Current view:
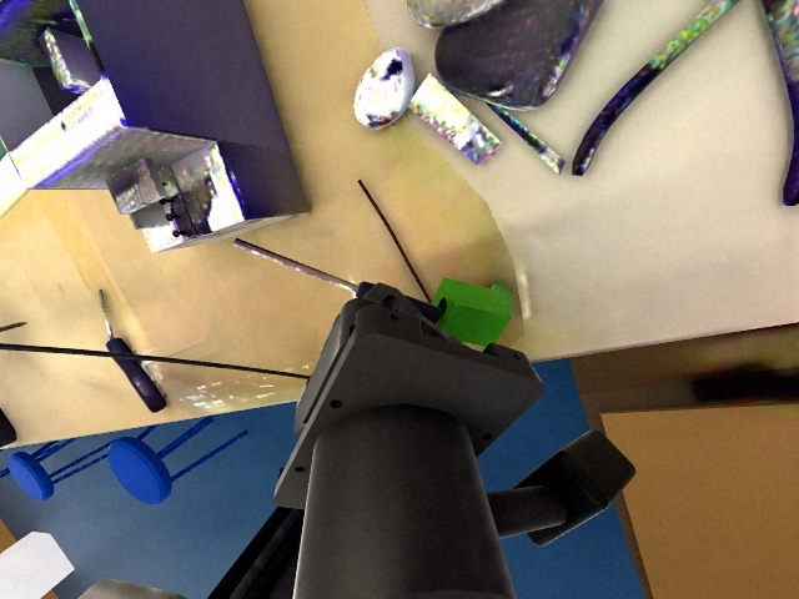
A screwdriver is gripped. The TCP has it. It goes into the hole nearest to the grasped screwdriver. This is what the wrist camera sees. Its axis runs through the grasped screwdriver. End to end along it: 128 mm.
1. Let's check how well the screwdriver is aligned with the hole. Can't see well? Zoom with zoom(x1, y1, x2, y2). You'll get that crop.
zoom(350, 240, 480, 370)
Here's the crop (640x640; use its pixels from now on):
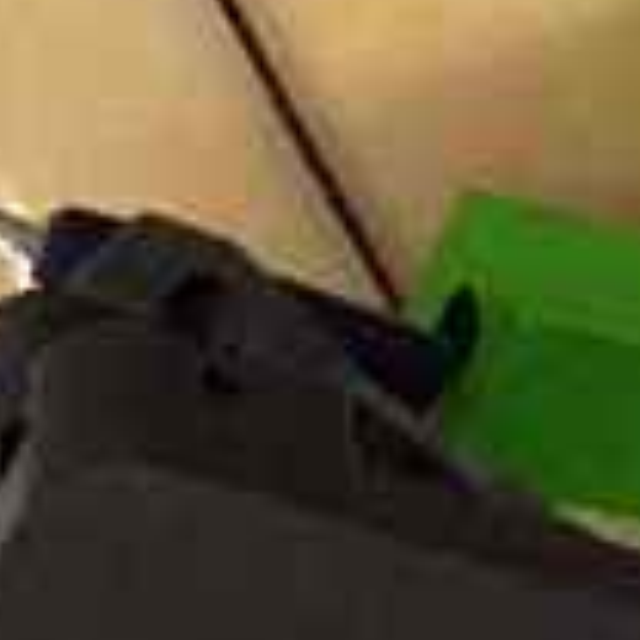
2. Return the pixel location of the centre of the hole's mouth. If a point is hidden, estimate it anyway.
[454, 338]
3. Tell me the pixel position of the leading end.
[435, 381]
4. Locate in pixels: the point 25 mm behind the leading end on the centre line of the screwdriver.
[266, 321]
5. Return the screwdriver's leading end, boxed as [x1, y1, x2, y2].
[413, 340, 458, 423]
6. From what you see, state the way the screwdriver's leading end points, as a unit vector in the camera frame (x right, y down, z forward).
[0.91, 0.33, 0.27]
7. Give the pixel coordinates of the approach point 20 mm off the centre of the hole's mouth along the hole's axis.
[316, 307]
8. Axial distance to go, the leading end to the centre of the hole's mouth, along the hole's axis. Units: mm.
2 mm
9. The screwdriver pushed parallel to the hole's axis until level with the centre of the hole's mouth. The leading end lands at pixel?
[446, 383]
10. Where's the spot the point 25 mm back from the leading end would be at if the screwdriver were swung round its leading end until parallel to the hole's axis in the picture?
[259, 343]
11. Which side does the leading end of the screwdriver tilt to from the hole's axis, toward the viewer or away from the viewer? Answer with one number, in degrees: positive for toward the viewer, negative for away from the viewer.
-1
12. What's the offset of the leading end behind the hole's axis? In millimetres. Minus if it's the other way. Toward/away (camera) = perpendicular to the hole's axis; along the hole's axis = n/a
0
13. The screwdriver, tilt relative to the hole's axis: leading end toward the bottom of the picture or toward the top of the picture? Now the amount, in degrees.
7° down
